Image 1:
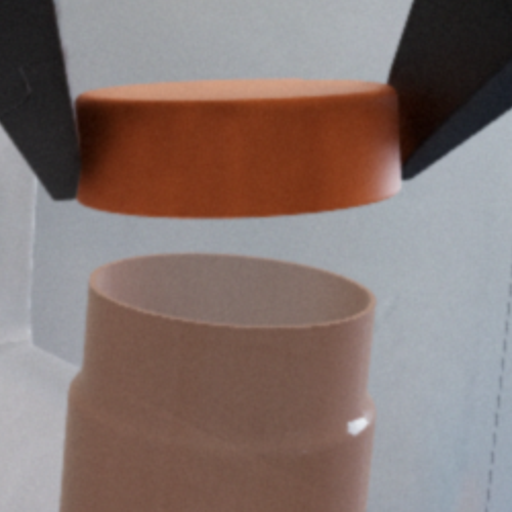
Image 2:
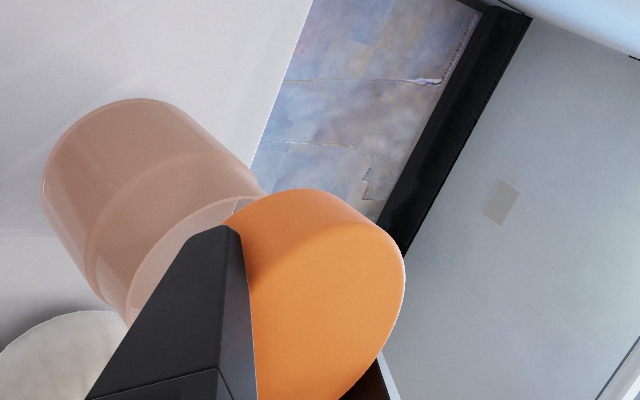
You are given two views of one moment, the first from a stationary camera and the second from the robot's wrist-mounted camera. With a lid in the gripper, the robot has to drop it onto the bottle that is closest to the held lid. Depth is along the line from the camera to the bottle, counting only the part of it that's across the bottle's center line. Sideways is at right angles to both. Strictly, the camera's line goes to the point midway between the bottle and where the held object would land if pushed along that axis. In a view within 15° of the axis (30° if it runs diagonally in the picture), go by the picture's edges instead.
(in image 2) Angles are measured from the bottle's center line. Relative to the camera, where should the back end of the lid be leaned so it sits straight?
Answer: Away from the camera

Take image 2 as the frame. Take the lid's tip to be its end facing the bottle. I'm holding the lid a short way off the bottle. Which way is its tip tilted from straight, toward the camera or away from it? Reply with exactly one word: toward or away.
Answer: away

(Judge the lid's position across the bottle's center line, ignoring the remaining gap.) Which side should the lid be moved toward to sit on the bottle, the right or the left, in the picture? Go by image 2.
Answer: left

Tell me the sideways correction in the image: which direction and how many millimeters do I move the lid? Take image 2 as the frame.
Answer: Left, 7 mm
